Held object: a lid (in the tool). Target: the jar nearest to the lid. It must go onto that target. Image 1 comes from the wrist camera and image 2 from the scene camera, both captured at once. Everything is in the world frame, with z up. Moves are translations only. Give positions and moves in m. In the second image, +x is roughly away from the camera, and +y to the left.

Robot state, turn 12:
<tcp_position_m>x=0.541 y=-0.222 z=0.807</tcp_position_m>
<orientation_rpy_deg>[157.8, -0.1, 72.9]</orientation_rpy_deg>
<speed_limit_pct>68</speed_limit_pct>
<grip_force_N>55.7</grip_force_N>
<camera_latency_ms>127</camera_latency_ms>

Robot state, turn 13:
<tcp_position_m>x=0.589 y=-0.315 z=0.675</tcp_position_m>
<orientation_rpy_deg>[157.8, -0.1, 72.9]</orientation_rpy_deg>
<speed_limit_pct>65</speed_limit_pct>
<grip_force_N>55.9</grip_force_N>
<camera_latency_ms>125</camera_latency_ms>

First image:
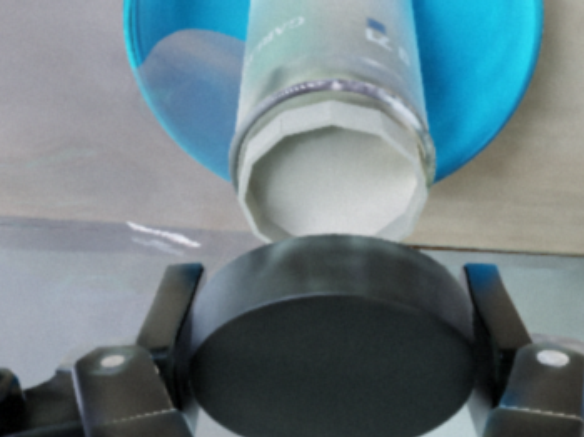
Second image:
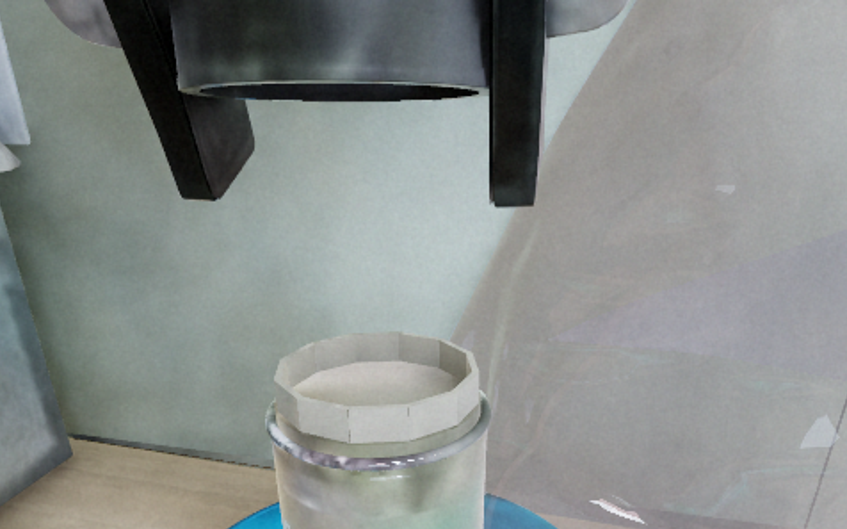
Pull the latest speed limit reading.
65%
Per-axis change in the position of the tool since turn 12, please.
x=0.048 y=-0.093 z=-0.132
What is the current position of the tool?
x=0.589 y=-0.315 z=0.675
